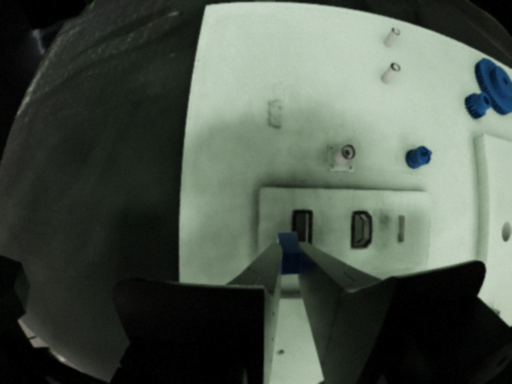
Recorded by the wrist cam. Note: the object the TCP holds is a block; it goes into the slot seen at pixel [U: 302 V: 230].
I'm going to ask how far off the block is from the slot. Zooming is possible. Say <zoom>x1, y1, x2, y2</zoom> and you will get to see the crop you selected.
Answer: <zoom>230, 200, 340, 310</zoom>
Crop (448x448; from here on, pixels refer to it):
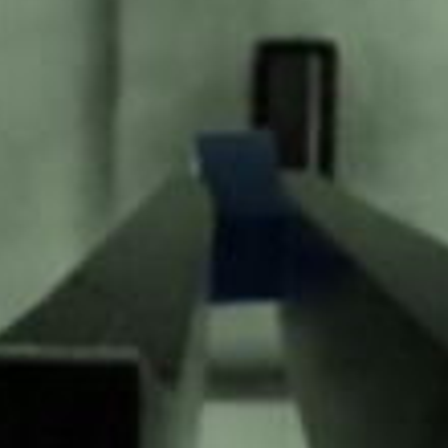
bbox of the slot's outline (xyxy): [264, 55, 321, 193]
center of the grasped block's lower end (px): (224, 194)

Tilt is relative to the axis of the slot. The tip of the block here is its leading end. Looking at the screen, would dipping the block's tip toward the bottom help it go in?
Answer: Yes

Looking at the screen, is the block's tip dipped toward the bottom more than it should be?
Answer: No

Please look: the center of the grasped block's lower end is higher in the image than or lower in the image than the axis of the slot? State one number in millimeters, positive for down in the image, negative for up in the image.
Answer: 8.3

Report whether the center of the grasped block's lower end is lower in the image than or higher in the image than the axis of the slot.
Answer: lower
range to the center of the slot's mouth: 13.7 cm
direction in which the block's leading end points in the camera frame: [0.03, -0.03, 1.00]

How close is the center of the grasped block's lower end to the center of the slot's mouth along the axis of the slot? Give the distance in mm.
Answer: Hard to tell from nearly end-on: roughly 1 to 15 mm. A look from the side would settle it.
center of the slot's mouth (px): (293, 124)
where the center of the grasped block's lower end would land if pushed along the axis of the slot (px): (219, 184)

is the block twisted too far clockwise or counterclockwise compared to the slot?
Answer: counterclockwise
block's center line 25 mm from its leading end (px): (244, 255)
